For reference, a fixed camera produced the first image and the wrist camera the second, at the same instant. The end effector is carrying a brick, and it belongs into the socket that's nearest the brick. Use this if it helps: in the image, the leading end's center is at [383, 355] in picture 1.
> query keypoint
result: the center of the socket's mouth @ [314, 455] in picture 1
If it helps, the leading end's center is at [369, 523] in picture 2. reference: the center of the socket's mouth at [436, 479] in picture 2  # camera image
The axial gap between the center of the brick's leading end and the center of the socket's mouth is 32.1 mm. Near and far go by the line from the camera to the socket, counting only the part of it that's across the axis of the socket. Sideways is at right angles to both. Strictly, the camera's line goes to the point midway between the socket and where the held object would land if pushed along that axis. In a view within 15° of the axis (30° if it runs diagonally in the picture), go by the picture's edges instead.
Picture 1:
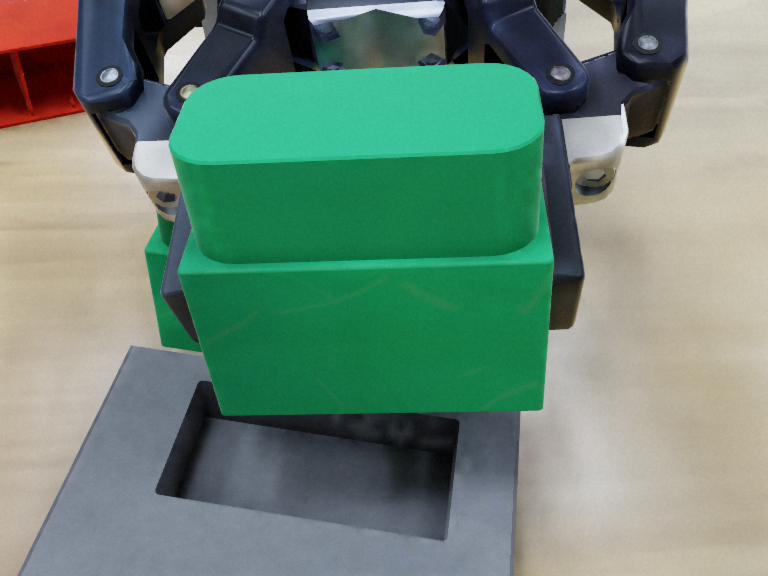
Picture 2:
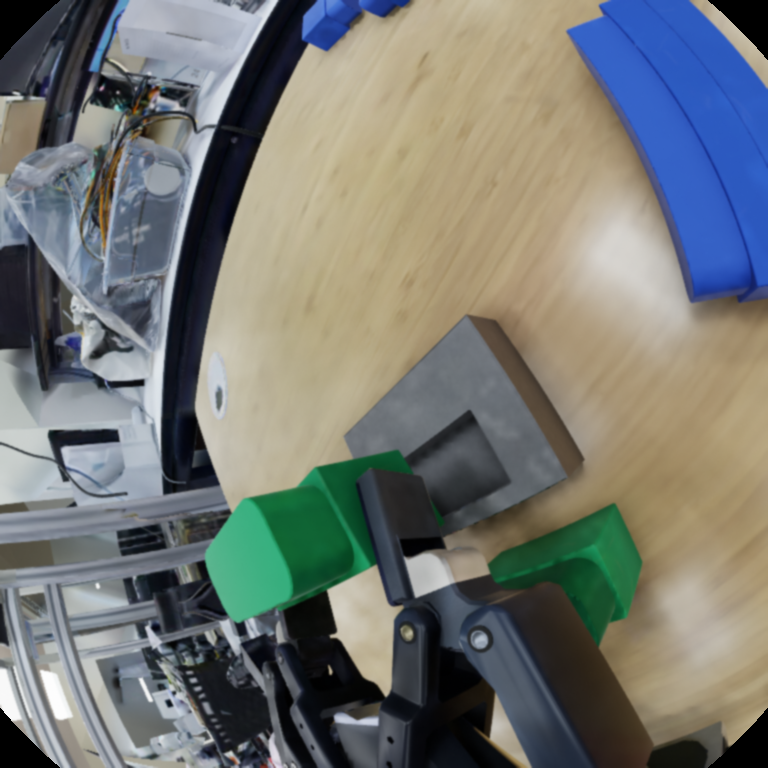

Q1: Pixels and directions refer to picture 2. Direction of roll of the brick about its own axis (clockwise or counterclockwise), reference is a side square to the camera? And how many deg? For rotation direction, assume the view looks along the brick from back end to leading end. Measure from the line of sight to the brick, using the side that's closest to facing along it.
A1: counterclockwise, 8.6°

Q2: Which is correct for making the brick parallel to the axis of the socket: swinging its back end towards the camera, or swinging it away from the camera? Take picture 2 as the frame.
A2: away

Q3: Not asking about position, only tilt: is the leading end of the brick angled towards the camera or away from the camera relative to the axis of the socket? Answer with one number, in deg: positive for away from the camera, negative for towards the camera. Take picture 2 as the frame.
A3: 7.8

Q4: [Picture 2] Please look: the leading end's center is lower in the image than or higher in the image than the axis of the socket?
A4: lower

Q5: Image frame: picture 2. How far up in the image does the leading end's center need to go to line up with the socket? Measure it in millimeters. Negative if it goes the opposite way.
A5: 5.9

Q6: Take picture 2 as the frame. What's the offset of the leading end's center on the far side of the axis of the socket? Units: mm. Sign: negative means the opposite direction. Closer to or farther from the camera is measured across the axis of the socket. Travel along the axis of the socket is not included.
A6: 13.2

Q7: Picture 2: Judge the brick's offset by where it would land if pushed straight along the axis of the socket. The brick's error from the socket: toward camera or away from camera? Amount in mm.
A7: Away from camera, 13.2 mm.

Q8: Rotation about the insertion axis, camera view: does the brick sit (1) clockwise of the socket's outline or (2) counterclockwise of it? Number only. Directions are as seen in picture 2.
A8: 2

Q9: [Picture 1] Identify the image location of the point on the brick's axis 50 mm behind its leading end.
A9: [360, 151]

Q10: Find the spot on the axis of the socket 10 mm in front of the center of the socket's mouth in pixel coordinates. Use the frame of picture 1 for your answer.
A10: [314, 428]

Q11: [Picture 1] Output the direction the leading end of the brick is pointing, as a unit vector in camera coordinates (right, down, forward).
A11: [0.08, 0.74, 0.67]

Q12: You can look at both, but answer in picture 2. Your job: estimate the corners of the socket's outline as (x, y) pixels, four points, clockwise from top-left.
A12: [379, 475], [470, 408], [512, 483], [408, 533]

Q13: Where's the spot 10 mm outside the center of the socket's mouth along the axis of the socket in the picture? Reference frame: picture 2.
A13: [421, 486]

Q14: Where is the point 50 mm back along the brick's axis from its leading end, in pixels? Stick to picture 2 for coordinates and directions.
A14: [260, 564]

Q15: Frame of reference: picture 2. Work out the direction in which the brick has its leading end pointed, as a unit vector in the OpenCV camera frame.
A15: [0.63, 0.01, 0.78]

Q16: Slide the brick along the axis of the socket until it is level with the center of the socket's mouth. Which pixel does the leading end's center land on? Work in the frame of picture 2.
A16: [421, 500]

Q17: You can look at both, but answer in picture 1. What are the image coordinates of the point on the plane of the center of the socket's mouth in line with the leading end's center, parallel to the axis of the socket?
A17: [375, 447]

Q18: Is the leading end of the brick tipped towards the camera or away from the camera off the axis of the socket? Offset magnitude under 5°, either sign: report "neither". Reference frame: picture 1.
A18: neither
